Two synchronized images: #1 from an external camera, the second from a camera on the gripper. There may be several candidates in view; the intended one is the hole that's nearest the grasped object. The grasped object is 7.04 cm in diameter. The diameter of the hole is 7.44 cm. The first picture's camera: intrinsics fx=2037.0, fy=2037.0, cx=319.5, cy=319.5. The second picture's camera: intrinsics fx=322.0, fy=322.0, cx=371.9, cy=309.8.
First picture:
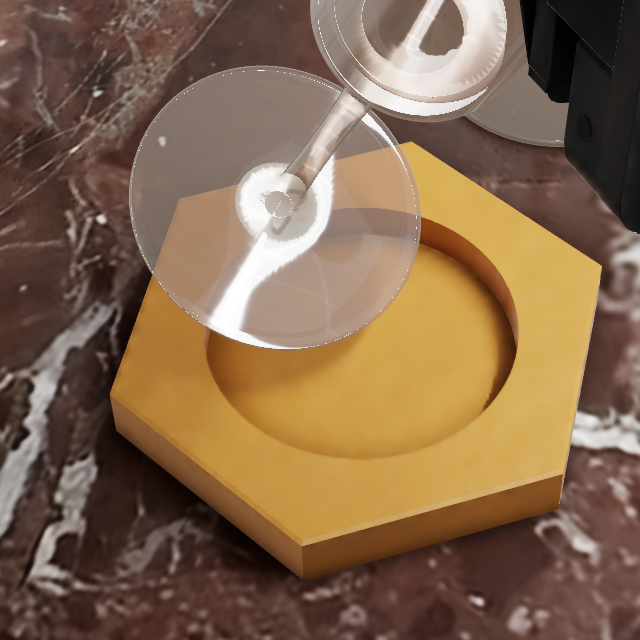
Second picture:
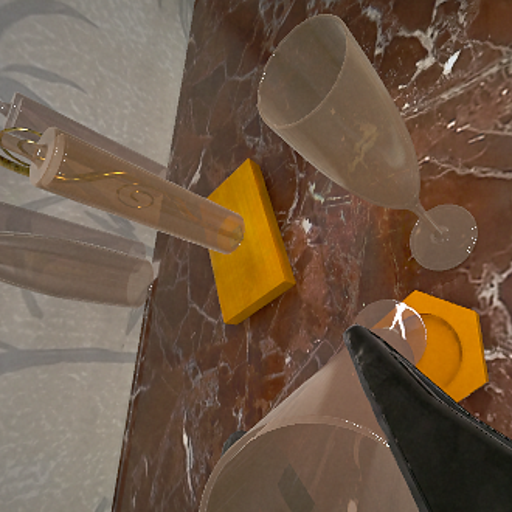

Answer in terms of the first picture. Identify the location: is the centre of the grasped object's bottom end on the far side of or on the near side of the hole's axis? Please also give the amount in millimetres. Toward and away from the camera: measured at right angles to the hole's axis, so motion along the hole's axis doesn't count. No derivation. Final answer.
22 mm to the far side

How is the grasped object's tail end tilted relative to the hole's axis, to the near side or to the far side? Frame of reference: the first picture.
Near side

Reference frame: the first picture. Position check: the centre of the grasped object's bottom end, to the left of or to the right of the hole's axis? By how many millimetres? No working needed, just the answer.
19 mm left

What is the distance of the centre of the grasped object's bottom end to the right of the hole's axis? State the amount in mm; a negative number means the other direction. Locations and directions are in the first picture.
-19

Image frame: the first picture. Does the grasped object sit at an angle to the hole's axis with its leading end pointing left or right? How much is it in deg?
16° left

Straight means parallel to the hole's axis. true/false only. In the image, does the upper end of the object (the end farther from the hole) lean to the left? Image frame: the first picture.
false
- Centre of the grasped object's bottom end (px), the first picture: (276, 207)
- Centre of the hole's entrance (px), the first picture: (360, 327)
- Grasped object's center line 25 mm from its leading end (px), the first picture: (304, 169)
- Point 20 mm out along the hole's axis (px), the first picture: (359, 274)
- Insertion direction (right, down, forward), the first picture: [0.03, 0.61, 0.79]
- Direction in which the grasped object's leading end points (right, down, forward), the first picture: [-0.27, 0.28, 0.92]
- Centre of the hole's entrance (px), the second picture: (422, 352)
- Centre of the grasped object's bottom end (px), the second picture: (388, 337)
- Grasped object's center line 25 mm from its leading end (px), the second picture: (387, 341)
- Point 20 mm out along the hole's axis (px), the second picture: (414, 352)
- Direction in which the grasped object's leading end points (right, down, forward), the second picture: [0.10, -0.06, 0.99]
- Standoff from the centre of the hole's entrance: 20 mm
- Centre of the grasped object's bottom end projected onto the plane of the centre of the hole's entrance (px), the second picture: (397, 339)
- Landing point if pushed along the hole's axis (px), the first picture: (279, 260)

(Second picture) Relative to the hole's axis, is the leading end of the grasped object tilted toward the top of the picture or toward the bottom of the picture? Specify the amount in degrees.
9° up

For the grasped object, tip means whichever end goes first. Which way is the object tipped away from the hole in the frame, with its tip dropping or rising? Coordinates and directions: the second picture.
rising

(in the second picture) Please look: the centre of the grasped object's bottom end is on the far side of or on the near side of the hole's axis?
Far side

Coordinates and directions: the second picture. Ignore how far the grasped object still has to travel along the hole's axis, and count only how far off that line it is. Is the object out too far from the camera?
Yes
